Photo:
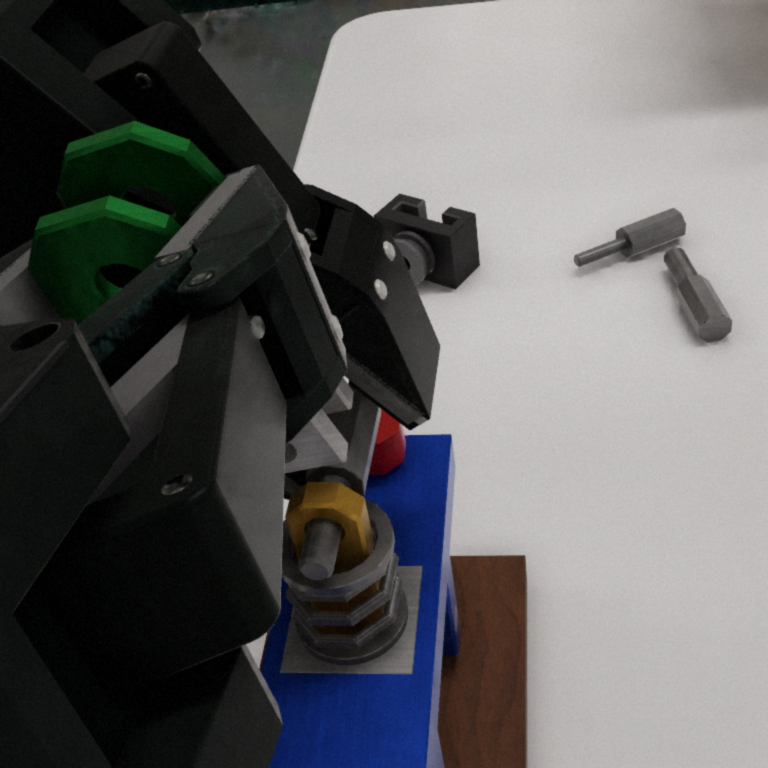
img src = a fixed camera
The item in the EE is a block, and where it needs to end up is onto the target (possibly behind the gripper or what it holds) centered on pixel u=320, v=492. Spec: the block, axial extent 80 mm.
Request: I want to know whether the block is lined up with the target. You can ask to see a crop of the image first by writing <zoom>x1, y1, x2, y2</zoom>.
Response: <zoom>190, 350, 410, 570</zoom>
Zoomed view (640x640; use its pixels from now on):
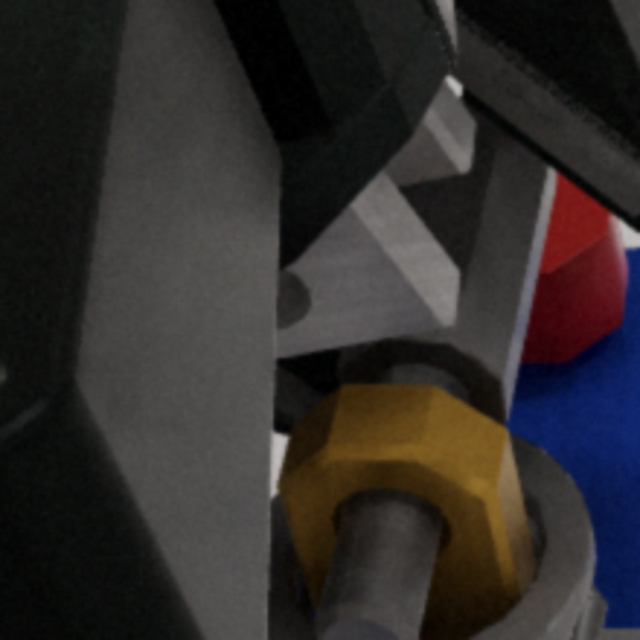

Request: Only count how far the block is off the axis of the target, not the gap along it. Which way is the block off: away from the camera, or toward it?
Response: away

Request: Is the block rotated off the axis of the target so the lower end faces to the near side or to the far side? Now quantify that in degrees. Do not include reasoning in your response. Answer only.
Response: Far side, 5 degrees

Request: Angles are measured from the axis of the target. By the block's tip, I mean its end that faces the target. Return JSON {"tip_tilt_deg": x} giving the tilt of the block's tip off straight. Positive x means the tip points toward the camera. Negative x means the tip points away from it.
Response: {"tip_tilt_deg": -5}

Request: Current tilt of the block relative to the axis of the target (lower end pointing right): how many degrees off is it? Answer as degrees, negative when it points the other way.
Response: 17

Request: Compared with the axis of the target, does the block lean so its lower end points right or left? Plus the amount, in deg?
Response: Right, 17 degrees

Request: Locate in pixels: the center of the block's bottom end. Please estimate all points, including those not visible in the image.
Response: [316, 254]

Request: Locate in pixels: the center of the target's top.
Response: [379, 413]

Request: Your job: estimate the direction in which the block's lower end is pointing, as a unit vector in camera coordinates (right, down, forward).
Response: [0.39, 0.59, 0.70]

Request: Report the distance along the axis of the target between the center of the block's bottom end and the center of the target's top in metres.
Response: 0.0157 m

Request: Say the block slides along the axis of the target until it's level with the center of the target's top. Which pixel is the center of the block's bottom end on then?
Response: [352, 395]
